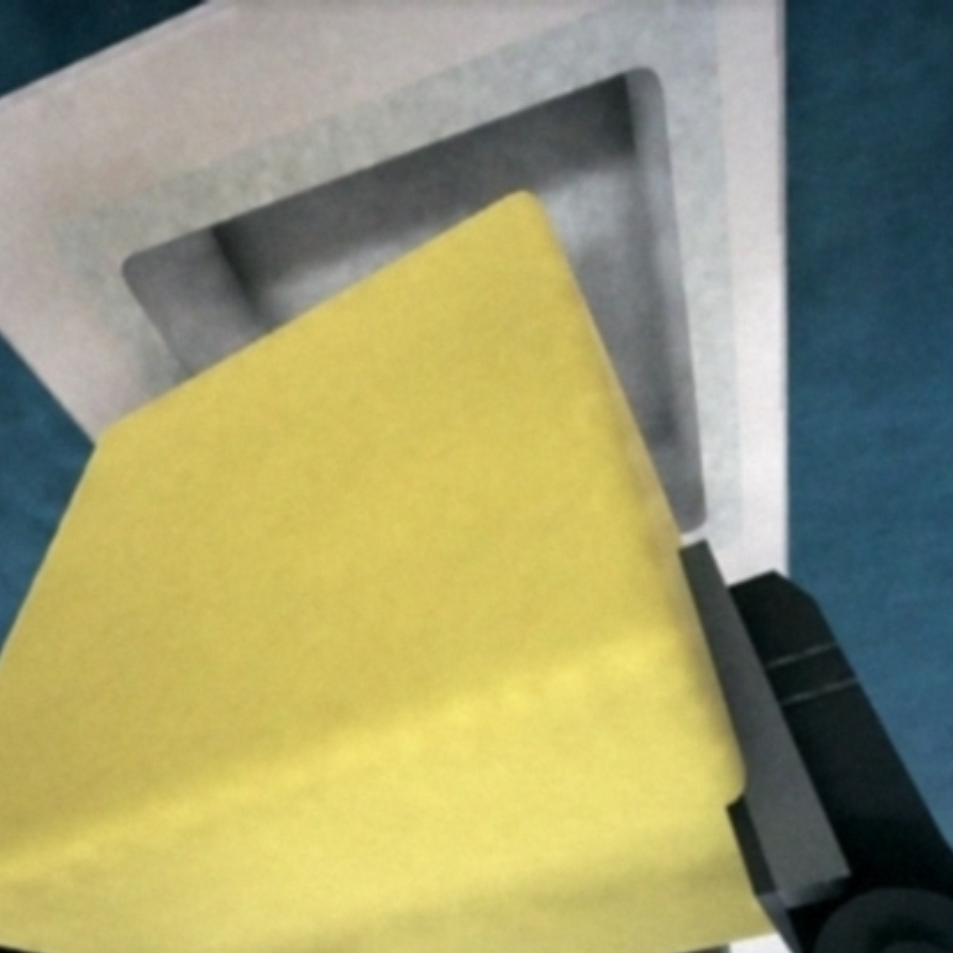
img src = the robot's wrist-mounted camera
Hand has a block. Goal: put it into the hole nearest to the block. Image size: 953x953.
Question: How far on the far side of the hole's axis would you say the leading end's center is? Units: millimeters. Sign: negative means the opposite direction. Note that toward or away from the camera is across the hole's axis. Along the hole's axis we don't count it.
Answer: 11
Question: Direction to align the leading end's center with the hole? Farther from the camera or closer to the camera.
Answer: Closer
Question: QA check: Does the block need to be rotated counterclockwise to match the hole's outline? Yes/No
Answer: No
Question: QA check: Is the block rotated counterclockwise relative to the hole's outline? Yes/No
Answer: Yes
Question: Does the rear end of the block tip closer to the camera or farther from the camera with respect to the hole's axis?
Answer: Farther
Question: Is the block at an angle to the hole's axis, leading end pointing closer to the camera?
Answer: Yes
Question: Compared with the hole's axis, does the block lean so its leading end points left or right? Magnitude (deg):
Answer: Left, 5 degrees
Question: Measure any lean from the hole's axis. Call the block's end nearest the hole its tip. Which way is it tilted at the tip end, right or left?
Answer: left
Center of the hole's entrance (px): (456, 417)
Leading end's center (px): (425, 485)
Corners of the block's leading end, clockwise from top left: (102, 426), (527, 172), (680, 532), (370, 655)
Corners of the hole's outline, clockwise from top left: (109, 263), (658, 54), (711, 528), (346, 612)
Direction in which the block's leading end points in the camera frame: [-0.08, -0.75, 0.66]
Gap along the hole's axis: 5 mm
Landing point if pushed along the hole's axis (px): (426, 468)
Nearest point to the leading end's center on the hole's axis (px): (455, 433)
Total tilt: 6 degrees
